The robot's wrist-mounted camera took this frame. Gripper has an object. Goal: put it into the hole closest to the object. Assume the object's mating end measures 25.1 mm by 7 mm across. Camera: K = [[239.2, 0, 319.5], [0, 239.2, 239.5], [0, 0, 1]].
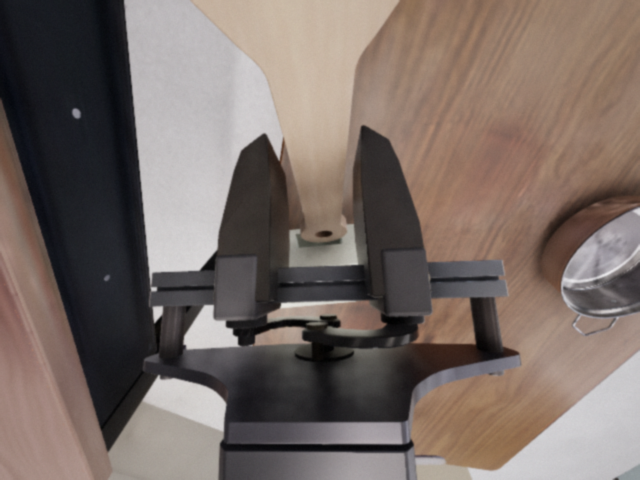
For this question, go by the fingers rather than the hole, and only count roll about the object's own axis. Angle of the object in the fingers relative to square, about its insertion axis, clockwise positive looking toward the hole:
-4°

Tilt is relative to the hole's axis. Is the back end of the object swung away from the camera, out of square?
No

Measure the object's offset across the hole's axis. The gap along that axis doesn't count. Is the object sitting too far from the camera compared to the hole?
No

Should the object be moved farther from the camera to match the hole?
Yes

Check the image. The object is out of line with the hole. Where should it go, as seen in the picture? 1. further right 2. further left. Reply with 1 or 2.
2
